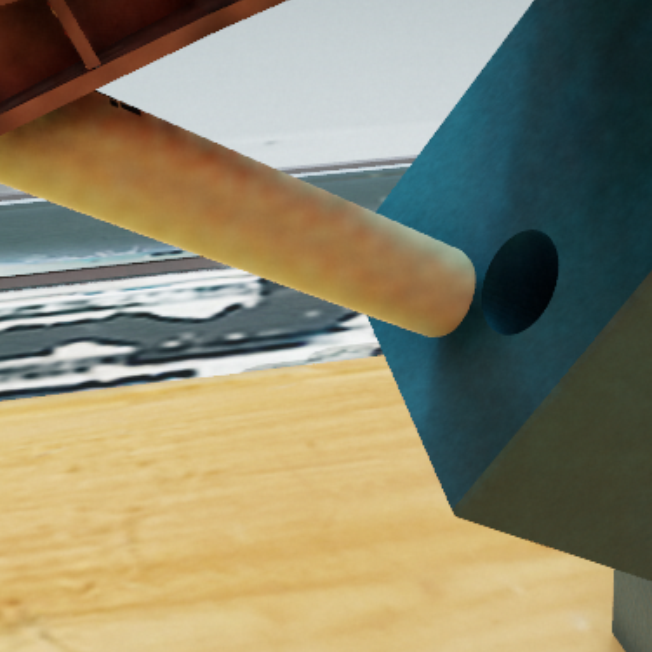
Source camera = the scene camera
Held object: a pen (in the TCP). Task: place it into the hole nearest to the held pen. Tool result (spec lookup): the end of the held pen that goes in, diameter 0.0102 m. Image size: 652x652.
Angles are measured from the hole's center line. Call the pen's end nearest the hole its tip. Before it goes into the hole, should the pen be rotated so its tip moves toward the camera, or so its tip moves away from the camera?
It should be rotated so its tip moves away from the camera.
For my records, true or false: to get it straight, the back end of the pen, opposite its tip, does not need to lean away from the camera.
True
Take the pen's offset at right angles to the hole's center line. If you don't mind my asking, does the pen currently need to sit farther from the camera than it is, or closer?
closer
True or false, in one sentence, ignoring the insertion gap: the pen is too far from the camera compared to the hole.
True, it is too far from the camera.
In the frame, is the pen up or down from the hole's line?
It's down from the line in the frame.
